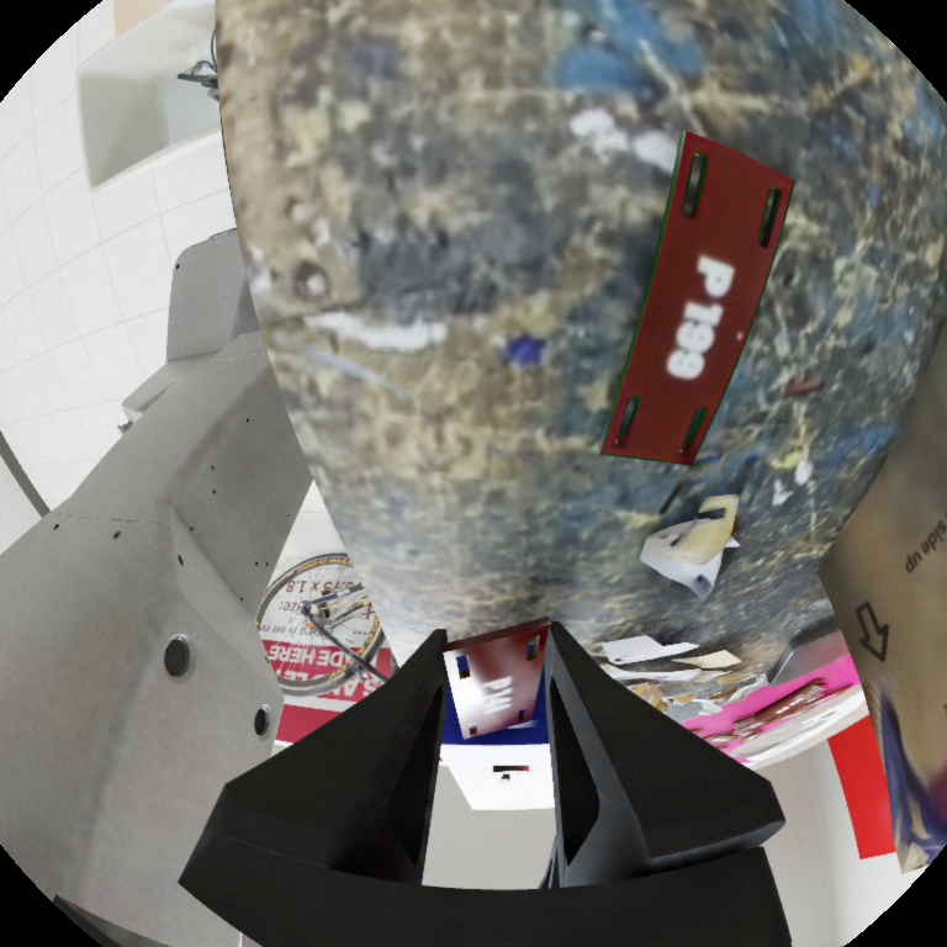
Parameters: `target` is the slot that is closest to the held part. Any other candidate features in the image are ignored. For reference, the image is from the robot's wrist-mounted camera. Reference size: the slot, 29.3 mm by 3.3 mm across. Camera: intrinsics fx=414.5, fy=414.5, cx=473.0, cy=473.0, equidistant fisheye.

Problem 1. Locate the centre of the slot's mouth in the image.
(503, 724)

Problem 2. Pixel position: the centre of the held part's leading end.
(496, 727)

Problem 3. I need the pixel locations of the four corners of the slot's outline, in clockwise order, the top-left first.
(468, 720), (538, 719), (538, 727), (467, 727)

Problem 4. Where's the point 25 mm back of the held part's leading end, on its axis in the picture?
(496, 708)

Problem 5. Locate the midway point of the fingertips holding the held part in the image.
(496, 642)

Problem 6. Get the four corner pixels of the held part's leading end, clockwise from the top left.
(462, 733), (528, 715), (530, 720), (463, 739)

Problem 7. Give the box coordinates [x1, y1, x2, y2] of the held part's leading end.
[462, 715, 530, 739]

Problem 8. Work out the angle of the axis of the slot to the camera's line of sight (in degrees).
15

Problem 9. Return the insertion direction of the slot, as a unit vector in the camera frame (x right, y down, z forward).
[0.03, 0.76, 0.65]

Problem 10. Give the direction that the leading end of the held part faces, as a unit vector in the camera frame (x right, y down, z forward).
[0.04, 0.79, 0.61]

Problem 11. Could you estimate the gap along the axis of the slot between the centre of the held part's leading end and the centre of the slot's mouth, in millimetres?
3

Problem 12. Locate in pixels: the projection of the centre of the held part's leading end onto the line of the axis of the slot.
(503, 722)

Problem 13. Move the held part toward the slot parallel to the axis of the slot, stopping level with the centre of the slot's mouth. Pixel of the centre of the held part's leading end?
(496, 729)

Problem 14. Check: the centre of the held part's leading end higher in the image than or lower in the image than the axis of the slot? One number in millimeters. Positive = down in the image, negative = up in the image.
2

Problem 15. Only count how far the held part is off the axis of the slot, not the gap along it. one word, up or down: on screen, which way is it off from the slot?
down

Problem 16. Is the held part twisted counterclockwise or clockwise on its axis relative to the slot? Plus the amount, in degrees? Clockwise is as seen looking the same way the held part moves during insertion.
17 deg counterclockwise

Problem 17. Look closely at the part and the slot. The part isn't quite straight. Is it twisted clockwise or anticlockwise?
anticlockwise

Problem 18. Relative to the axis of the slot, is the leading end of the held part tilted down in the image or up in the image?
down

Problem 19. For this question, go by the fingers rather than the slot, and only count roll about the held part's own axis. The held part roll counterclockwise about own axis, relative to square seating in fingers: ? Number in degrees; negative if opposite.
18
